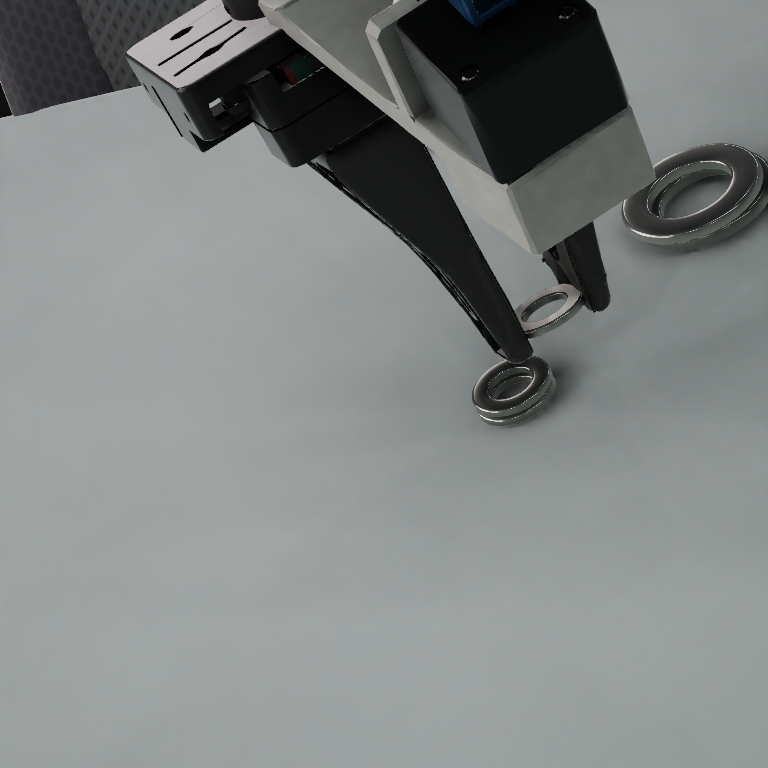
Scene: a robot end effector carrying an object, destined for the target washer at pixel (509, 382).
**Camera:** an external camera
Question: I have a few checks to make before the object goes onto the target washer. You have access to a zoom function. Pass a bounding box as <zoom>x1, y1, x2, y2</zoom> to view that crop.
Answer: <zoom>400, 240, 710, 550</zoom>
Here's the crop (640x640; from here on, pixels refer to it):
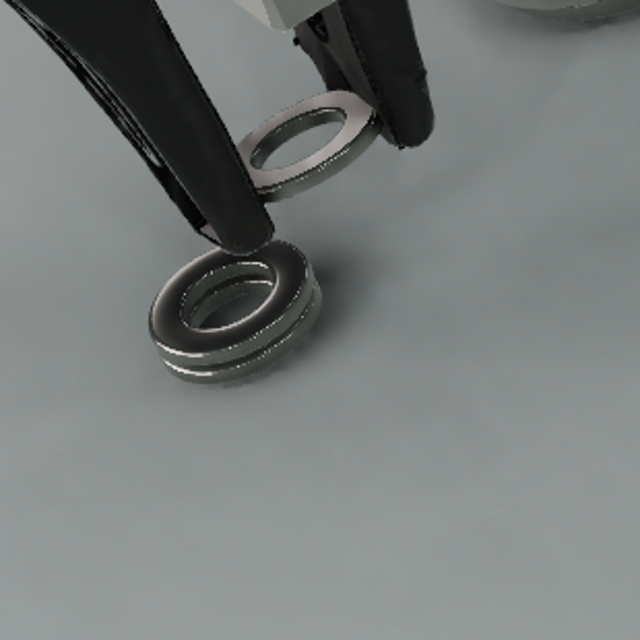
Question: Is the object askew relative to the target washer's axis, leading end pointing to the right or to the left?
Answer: right
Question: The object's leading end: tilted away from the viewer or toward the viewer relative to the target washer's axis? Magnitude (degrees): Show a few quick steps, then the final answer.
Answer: If it were straight, the object would be seen about 57° from end-on
It's seen about 67° from end-on
Its top leans 67 - 57 = 10° away from the viewer, so its leading end points toward the viewer
Answer: 10 degrees toward
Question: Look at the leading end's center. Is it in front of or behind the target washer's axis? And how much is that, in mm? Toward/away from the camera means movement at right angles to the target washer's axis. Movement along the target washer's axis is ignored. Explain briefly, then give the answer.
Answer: Leading end at (306, 152), target washer at (226, 293)
Gap along the axis ≈ 16.3 mm
Pushed straight on, it lands at (360, 262)
Its miss has a component of 31.6 px toward the viewer
Scale that way ≈ 5.06 px/mm
Offset = 31.6 / 5.06 = 6.2 mm
Answer: 6.2 mm in front
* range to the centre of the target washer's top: 67.6 cm
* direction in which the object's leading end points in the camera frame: [0.47, 0.80, 0.38]
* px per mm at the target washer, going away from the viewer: 5.0
